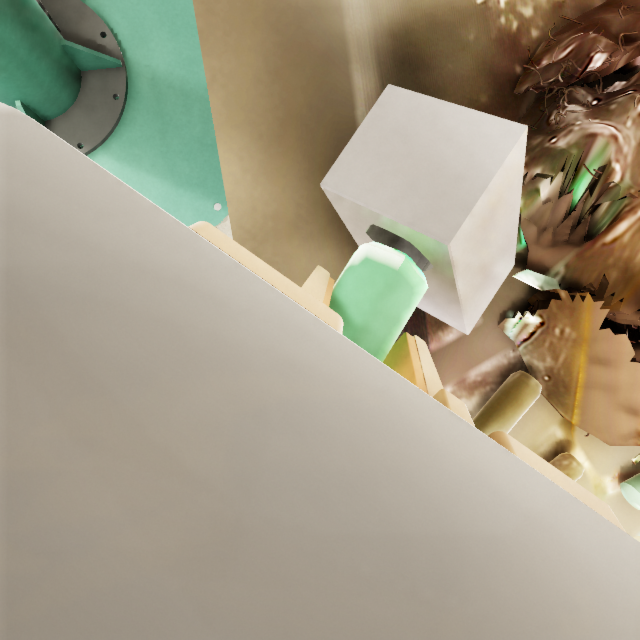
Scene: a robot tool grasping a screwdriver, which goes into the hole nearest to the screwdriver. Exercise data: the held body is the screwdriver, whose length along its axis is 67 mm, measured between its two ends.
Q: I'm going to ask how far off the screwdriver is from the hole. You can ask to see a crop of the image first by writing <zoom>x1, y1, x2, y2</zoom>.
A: <zoom>310, 160, 540, 390</zoom>
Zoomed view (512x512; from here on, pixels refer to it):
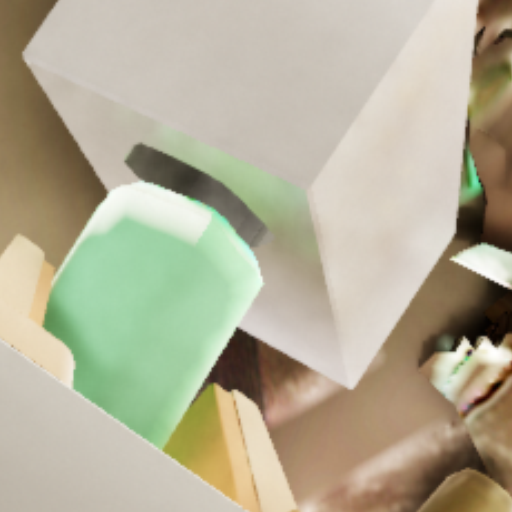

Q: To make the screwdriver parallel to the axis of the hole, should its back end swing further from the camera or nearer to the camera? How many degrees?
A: 11° further

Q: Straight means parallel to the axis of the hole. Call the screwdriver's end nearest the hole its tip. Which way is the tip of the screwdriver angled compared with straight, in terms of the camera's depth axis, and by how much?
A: Away from the camera, 11°

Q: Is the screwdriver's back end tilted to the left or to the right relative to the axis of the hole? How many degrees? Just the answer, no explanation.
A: 2° right

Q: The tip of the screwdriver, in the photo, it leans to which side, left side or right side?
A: left

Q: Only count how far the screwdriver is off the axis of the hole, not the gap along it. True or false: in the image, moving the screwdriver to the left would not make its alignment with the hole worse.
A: True

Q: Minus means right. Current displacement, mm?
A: -1.4 mm

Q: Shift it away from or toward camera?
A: Away

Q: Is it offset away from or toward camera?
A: Toward
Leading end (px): [189, 227]
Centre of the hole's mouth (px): [196, 198]
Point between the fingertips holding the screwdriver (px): [109, 360]
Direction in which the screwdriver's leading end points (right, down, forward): [0.53, -0.82, 0.23]
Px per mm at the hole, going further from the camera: 1.9
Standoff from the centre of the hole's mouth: 6.2 mm
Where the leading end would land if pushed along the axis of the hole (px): [215, 187]
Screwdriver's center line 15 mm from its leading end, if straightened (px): [125, 321]
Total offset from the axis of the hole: 9.2 mm
